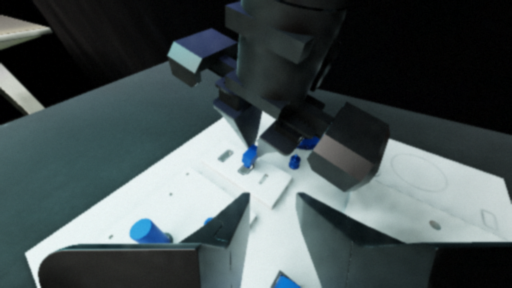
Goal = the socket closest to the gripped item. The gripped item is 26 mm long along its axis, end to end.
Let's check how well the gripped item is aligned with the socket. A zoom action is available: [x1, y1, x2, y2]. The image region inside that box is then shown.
[210, 120, 310, 220]
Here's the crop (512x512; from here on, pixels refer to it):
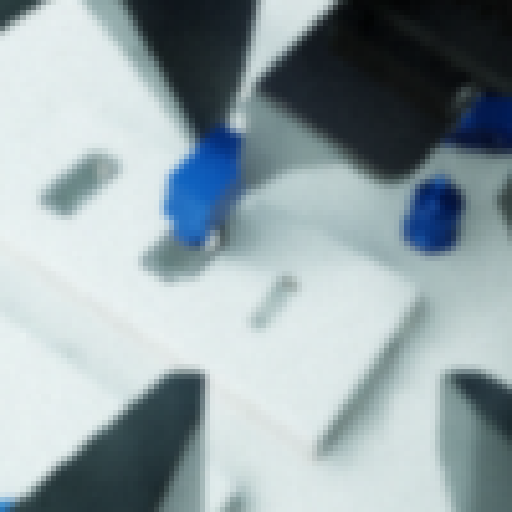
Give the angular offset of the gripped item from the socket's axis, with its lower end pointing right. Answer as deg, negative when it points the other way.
-7
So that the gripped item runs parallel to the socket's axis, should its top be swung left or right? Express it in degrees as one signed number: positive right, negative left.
-7
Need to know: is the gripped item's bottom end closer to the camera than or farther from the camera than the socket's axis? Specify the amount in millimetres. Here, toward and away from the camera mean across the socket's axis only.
Farther, 4.0 mm
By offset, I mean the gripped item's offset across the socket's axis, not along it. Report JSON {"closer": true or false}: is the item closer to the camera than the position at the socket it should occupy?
{"closer": false}
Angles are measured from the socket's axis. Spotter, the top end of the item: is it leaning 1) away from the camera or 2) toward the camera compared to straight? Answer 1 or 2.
2
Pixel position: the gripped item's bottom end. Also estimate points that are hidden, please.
(204, 221)
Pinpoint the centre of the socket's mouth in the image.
(188, 246)
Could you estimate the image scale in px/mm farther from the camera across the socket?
3.1
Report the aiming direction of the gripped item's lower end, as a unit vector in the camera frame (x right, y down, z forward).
[-0.12, 0.61, 0.79]
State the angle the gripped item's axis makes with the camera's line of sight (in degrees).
32 degrees
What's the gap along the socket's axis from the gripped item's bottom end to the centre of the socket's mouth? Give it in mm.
4.5 mm
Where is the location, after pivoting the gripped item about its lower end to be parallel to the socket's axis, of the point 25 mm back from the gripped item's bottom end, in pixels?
(201, 153)
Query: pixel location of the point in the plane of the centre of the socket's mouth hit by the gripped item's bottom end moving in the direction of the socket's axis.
(204, 232)
